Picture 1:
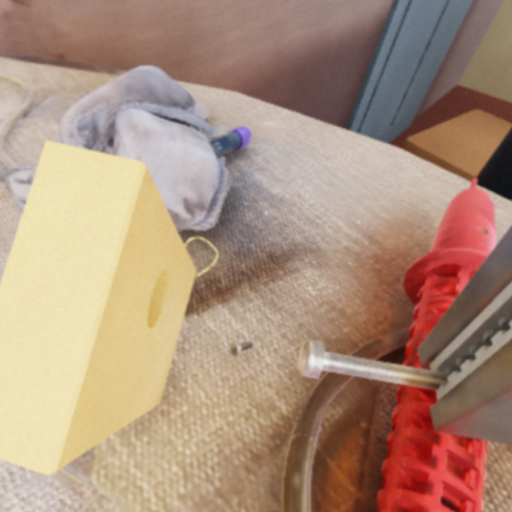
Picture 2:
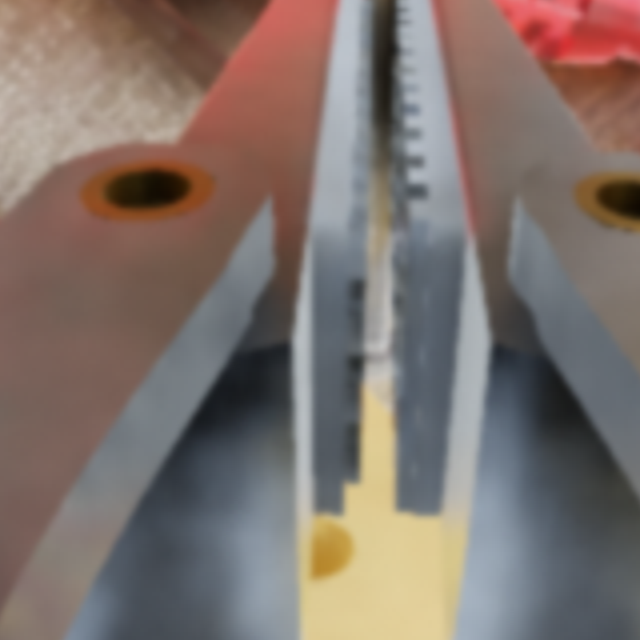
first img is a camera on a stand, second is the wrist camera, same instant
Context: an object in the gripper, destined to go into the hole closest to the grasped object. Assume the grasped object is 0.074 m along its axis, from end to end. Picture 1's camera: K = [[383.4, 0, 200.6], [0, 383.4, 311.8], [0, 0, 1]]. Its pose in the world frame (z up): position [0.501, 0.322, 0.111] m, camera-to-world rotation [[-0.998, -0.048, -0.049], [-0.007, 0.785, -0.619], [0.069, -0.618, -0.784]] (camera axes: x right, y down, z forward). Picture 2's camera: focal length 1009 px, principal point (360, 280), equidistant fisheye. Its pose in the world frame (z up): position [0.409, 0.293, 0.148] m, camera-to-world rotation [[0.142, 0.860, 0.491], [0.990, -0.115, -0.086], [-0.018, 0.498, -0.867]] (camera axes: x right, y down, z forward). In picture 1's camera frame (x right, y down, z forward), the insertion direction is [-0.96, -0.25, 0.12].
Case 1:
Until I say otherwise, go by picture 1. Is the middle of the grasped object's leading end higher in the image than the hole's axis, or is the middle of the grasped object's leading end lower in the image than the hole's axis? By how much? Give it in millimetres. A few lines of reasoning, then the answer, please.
Leading end at (300, 356), hole at (158, 299)
Gap along the axis ≈ 30.8 mm
Pushed straight in, it lands at (150, 316)
Its miss has a component of 18.7 px toward the bottom of the picture
Scale that way ≈ 4.85 px/mm
Offset = 18.7 / 4.85 = 3.9 mm
Answer: 3.9 mm lower

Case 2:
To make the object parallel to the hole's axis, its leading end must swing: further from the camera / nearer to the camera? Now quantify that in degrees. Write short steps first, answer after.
Leading end at (300, 356)
20 mm back along its center line: (405, 375)
If it were straight, that would be at (406, 385)
The difference has a component of 2.6 px further from the camera
At about 2.35 px/mm, that's 2.6 / 2.35 = 1.1 mm
Its back end leans asin(1.1 / 20) = 3° that way, so its leading end points nearer to the camera
Answer: 3° further

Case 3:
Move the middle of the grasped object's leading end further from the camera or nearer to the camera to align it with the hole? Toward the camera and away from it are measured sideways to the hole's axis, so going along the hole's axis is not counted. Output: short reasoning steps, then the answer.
Picture 1: leading end at (300, 356), hole at (158, 299)
Picture 2: leading end at (372, 370), hole at (309, 546)
Let g be the gap along the axis, d the offset away from picture 1's camera, and s the offset downward in picture 1
s ≈ 3.9 mm
In picture 1 it looks 29.3 mm out along the axis: 0.97 g + 0.23 d - 0.01 s = 29.3
In picture 2 it looks 4.8 mm across the axis (right is positive): -0.63 d + 0.78 s = 4.8
Solving: g = 30.9 mm, d = -2.8 mm
Answer: Further

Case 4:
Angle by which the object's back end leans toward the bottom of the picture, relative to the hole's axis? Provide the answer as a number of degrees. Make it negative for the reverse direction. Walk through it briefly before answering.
Leading end at (300, 356)
20 mm back along its center line: (405, 375)
If it were straight, that would be at (406, 385)
The difference has a component of 9.3 px toward the top of the picture
At about 5.31 px/mm, that's 9.3 / 5.31 = 1.8 mm
Its back end leans asin(1.8 / 20) = 5° that way, so its leading end points toward the bottom of the picture
Answer: -5

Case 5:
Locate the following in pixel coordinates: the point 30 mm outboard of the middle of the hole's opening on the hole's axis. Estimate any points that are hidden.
(299, 336)

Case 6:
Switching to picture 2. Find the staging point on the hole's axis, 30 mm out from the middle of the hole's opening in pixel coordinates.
(332, 372)

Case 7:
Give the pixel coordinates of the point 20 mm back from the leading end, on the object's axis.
(377, 222)

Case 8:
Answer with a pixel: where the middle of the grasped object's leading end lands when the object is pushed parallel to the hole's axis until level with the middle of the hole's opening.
(343, 549)

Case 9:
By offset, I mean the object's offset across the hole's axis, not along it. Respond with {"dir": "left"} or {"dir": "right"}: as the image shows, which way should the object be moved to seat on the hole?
{"dir": "left"}
